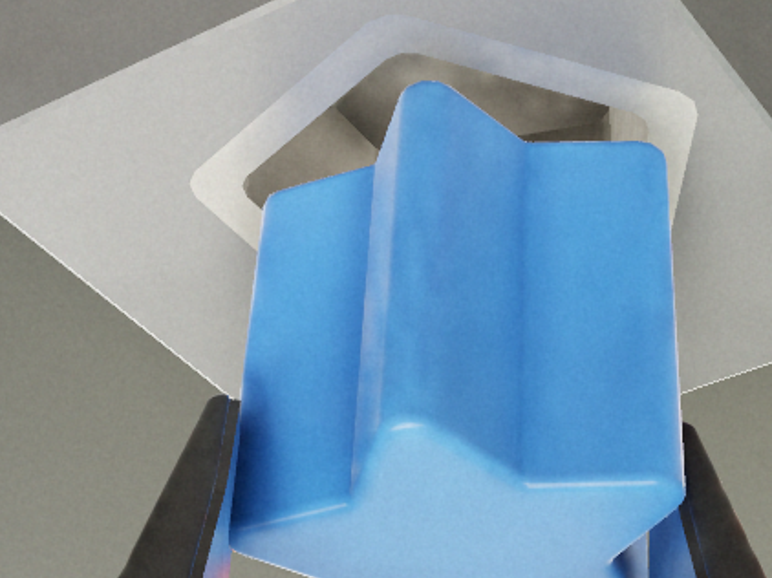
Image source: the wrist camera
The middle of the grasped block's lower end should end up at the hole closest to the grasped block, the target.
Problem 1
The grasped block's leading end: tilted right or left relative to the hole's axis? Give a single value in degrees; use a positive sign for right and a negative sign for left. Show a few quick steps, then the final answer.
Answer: Leading end at (475, 215)
30 mm back along its center line: (468, 462)
If it were straight, that would be at (477, 461)
The difference has a component of 9.2 px left
At about 10.48 px/mm, that's 9.2 / 10.48 = 0.9 mm
Its back end leans asin(0.9 / 30) = 2° that way, so its leading end points right
Final answer: +2
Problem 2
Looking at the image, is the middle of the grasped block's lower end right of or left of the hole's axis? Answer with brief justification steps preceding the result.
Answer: Leading end at (475, 215), hole at (456, 195)
Gap along the axis ≈ 2.7 mm
Pushed straight in, it lands at (475, 195)
Its miss has a component of 18.8 px right
Scale that way ≈ 9.37 px/mm
Offset = 18.8 / 9.37 = 2.0 mm
Final answer: Right
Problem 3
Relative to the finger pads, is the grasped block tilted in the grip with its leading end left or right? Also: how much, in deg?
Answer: 0°
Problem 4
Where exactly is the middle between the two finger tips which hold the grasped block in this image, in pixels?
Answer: (460, 460)
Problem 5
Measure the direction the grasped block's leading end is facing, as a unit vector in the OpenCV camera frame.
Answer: [0.02, -0.71, 0.70]
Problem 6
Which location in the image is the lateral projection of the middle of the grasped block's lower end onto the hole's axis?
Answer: (456, 215)
